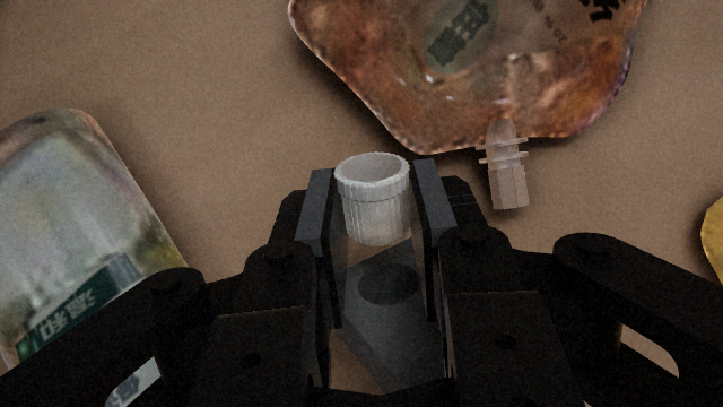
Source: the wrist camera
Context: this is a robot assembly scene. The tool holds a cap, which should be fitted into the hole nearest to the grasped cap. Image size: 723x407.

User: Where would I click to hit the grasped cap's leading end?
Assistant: (378, 230)

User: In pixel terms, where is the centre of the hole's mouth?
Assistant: (388, 283)

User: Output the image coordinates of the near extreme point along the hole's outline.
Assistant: (392, 304)

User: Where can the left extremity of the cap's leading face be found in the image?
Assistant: (346, 234)

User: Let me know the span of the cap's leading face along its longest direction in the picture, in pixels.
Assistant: 63 px

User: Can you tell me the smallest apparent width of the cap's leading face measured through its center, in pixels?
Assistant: 34 px

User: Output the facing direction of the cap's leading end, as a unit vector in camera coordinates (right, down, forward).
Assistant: [0.10, 0.87, 0.49]

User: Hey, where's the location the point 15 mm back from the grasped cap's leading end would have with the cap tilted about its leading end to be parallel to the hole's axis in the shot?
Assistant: (368, 178)

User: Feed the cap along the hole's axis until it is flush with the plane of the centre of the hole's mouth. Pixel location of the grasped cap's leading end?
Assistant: (388, 287)

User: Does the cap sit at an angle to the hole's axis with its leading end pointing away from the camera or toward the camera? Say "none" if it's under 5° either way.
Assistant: none

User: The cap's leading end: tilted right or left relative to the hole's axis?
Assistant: Left

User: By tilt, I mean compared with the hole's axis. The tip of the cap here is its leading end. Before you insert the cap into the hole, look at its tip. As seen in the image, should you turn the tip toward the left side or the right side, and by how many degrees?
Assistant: The right side, 4 degrees

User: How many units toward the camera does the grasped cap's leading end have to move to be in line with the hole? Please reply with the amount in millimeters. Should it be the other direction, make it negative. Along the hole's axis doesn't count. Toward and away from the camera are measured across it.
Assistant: -1.8
